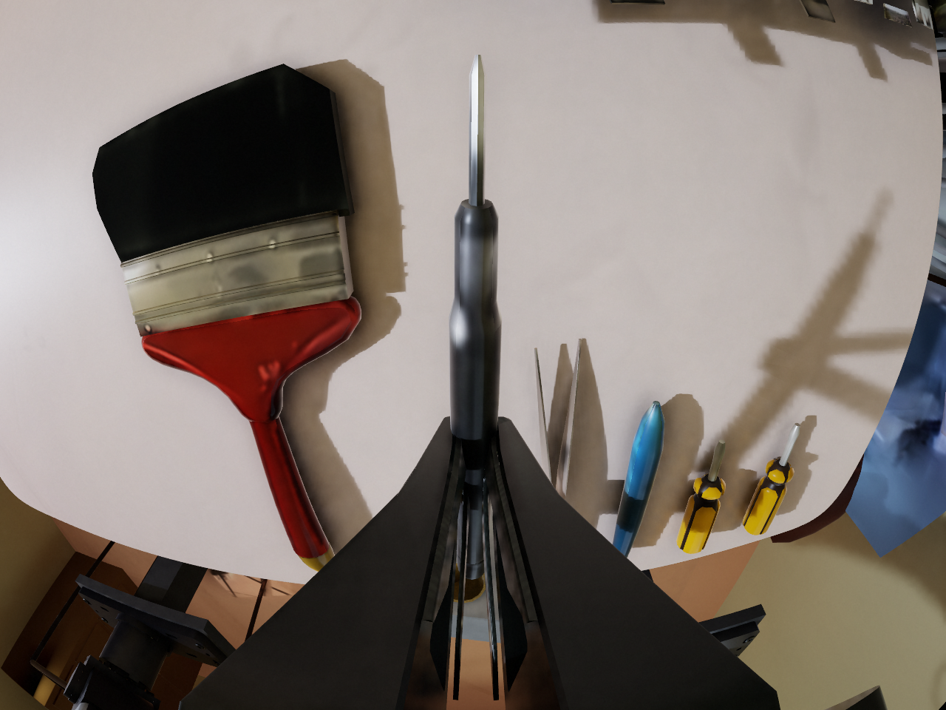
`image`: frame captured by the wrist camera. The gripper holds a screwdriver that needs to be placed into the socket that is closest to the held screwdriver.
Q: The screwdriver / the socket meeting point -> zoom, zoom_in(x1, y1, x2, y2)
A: zoom_in(360, 450, 540, 630)
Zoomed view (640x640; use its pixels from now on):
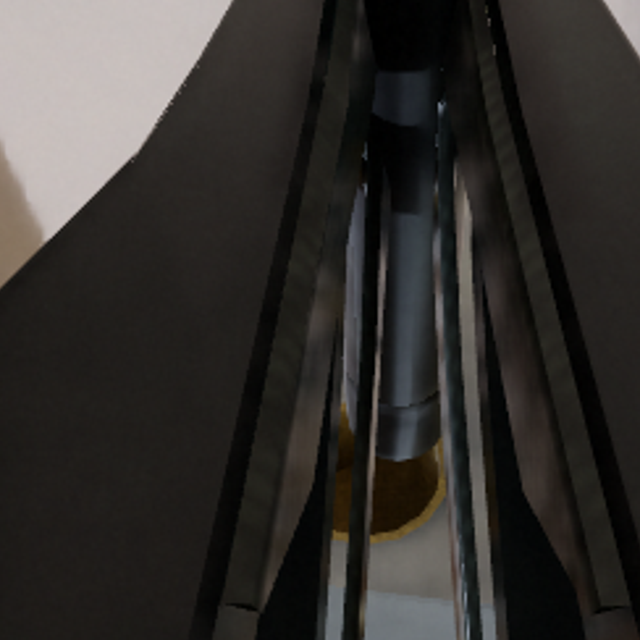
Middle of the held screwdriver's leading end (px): (398, 413)
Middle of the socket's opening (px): (366, 469)
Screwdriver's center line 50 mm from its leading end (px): (401, 130)
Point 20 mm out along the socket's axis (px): (351, 349)
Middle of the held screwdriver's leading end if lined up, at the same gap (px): (362, 434)
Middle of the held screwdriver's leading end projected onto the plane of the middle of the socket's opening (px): (401, 449)

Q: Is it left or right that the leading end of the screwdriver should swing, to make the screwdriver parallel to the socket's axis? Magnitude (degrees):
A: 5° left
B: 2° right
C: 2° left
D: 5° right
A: B

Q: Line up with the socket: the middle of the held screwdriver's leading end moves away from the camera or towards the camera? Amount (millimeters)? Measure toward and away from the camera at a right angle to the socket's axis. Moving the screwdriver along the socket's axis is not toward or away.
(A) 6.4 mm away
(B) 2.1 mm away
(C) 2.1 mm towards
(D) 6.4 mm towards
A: C

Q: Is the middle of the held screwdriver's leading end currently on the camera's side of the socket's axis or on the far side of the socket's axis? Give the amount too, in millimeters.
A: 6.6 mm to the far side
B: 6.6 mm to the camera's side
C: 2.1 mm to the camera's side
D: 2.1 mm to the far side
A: D

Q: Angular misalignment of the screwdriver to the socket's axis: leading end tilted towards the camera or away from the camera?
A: Away

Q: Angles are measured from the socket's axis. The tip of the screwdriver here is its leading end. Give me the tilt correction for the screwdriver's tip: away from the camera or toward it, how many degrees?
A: Toward the camera, 13°
